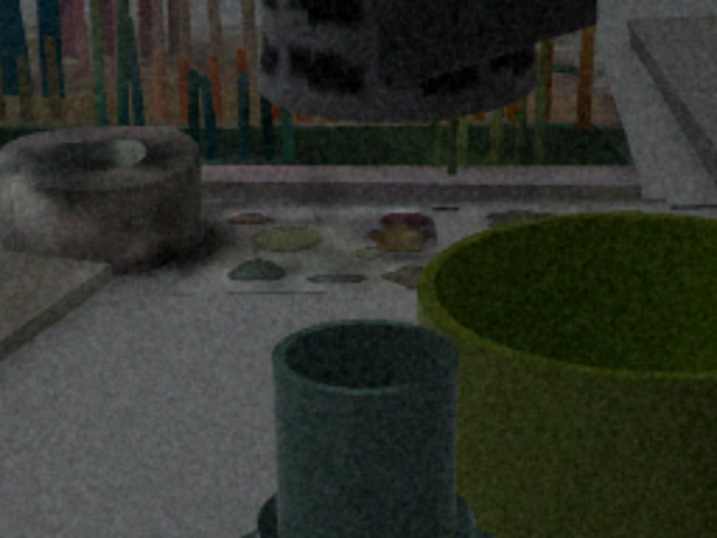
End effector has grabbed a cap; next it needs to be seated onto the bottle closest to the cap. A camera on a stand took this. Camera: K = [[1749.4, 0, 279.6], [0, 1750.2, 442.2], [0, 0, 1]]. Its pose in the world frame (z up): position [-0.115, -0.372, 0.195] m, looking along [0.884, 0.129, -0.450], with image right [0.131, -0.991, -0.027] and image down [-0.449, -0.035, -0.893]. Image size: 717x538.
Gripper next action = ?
Move the cap 3 mm left and 3 mm away from the camera. Then slide it straight on.
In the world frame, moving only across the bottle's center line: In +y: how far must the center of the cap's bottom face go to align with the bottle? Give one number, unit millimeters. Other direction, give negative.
+4
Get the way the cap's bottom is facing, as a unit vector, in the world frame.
[0.01, -0.01, -1.00]
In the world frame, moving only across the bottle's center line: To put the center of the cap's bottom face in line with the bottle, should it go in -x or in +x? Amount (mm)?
+x, 2 mm
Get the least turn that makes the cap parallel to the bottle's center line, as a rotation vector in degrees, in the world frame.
[1, 1, 0]
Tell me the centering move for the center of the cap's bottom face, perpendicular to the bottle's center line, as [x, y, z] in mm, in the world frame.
[2.4, 3.6, 0.0]
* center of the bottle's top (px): (364, 354)
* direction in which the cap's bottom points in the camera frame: [0.04, 0.89, 0.46]
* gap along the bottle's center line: 30 mm
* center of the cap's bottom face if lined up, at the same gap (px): (362, 74)
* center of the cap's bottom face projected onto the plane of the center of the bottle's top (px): (396, 365)
